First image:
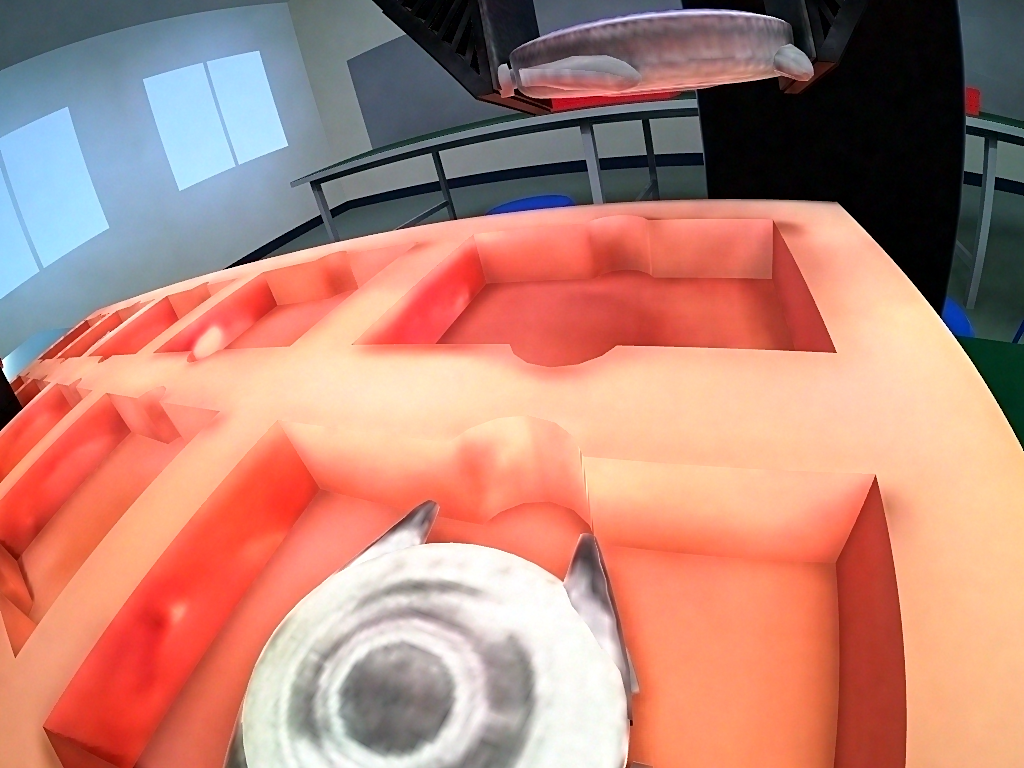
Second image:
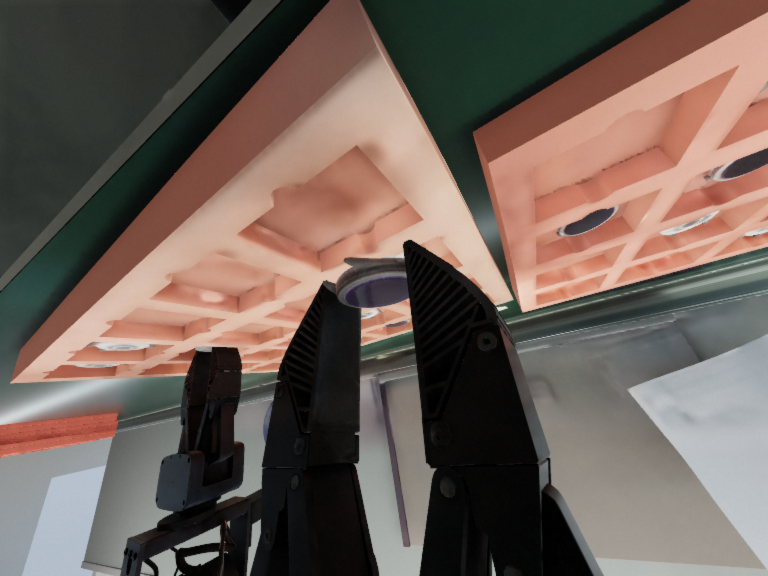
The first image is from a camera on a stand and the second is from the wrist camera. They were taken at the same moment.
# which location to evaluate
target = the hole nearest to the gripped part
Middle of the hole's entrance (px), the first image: (592, 267)
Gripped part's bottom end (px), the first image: (659, 90)
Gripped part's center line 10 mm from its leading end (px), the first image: (647, 28)
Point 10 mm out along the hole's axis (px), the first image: (584, 219)
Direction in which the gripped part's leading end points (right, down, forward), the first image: [0.22, 0.80, 0.55]
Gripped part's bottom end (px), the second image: (379, 275)
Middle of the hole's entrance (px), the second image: (333, 228)
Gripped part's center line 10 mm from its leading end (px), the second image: (382, 294)
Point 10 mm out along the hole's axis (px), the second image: (334, 243)
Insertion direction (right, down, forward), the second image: [-0.17, -0.90, 0.39]
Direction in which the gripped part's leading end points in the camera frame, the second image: [-0.17, -0.91, 0.39]
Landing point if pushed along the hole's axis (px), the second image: (369, 220)
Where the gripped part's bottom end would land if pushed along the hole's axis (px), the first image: (680, 284)
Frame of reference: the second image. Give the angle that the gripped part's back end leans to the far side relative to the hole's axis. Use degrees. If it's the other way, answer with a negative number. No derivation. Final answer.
+0.5
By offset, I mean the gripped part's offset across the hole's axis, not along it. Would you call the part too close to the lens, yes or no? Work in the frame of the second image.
Yes
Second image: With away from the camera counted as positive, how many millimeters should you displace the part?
2.7 mm
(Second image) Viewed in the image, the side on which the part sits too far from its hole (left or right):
Right
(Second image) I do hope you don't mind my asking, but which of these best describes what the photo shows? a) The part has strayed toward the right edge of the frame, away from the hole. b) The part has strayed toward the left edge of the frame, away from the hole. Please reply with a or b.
a
